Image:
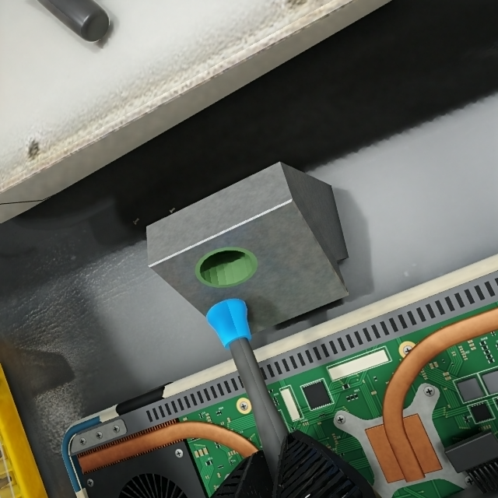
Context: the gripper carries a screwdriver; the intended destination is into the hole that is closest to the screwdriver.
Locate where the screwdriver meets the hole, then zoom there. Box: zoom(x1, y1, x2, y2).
zoom(100, 200, 350, 450)
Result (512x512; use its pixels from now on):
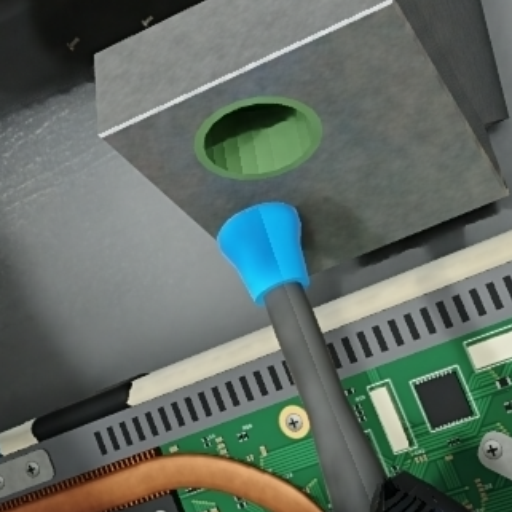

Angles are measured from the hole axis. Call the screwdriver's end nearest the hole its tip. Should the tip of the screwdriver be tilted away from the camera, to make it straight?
Yes

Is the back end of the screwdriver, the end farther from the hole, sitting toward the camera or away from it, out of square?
Away from it

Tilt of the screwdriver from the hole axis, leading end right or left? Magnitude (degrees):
Left, 11°

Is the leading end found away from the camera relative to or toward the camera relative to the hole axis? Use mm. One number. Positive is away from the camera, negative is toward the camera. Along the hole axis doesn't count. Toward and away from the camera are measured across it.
11

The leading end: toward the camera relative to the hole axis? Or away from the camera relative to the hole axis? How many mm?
Away, 11 mm

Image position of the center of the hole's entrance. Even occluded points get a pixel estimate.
(258, 139)

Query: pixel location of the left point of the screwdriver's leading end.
(215, 236)

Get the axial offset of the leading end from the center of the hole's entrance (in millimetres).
8 mm

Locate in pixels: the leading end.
(255, 221)

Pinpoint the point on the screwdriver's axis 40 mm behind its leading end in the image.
(342, 446)

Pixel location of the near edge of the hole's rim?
(252, 104)

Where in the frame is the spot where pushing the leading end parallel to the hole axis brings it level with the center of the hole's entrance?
(248, 182)
